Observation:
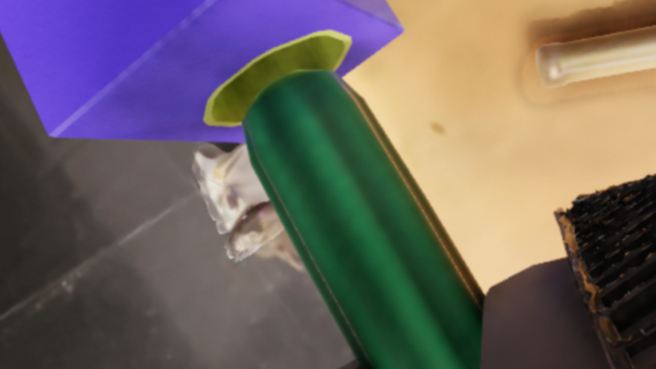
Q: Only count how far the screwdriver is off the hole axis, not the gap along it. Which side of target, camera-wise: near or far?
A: Near.
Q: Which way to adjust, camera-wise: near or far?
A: Far.
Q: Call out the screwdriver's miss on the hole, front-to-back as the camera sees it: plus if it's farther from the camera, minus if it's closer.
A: -1.8 mm
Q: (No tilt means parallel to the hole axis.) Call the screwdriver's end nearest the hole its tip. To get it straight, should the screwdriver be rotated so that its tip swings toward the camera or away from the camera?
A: Away from the camera
